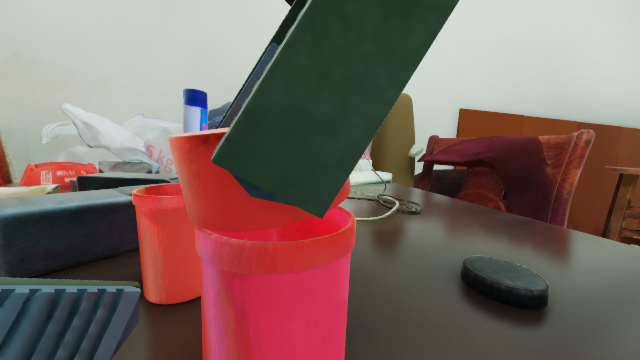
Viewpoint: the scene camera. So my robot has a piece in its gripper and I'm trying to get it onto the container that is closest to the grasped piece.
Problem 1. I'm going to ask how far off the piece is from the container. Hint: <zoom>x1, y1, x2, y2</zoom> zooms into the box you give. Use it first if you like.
<zoom>100, 10, 450, 360</zoom>
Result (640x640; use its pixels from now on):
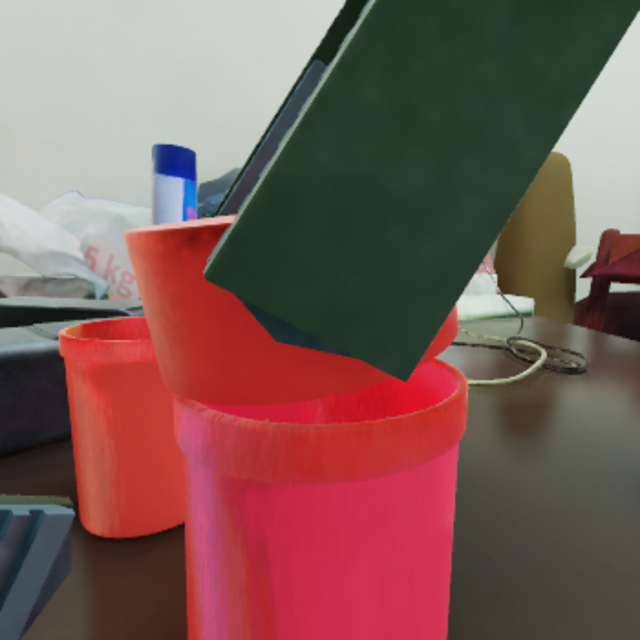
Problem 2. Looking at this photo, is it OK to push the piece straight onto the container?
Not yet. Tilt the piece's top 9.7° right and 7.2° farther from the camera, pivoting on its leading end. Shift the piece 2.1 mm right and 5.5 mm closer to the camera. Then push it straight on.
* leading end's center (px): (318, 334)
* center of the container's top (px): (329, 371)
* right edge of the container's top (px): (462, 370)
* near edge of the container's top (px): (331, 429)
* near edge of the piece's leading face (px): (319, 398)
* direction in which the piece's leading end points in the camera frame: [0.10, 0.95, 0.28]
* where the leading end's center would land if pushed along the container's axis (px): (318, 363)
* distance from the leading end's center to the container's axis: 5.9 mm
